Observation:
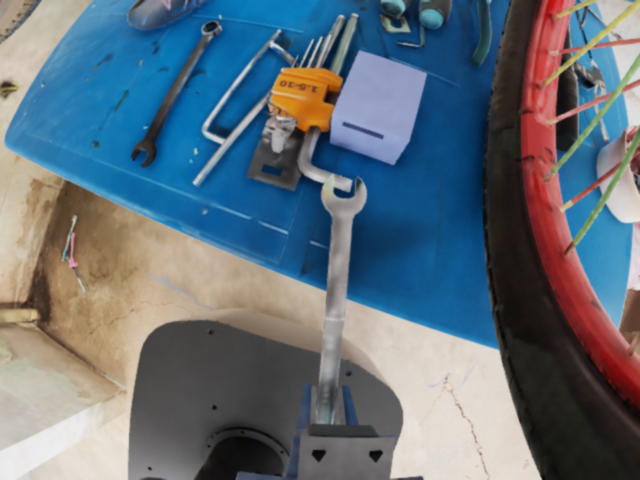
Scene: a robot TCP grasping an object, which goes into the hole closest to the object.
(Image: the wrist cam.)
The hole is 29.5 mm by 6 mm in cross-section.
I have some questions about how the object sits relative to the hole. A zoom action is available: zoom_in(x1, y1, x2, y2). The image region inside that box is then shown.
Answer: zoom_in(190, 100, 500, 410)
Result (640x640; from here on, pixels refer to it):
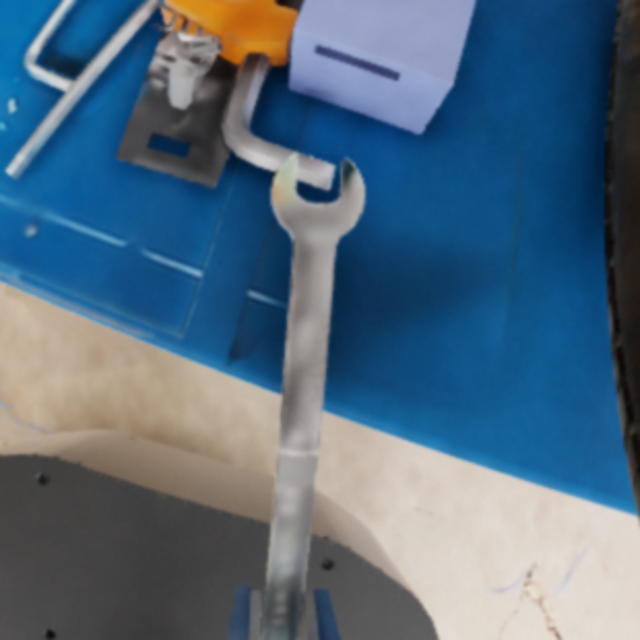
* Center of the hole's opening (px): x=356, y=62
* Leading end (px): x=320, y=156
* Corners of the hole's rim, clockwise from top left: x=314, y=43, x=401, y=73, x=397, y=81, x=312, y=52
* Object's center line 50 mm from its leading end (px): x=308, y=321
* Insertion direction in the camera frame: [0.34, -0.93, 0.13]
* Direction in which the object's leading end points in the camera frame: [0.08, -0.99, 0.08]
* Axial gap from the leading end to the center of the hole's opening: 36 mm
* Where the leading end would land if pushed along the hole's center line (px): x=355, y=58
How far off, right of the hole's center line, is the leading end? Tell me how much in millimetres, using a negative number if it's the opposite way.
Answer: -1
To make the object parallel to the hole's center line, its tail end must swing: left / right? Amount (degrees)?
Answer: Left, 15°
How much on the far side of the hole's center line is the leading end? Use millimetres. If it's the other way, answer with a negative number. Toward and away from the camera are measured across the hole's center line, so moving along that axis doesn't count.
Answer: -2
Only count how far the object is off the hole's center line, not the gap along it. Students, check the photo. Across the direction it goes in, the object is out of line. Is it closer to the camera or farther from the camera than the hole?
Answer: Closer
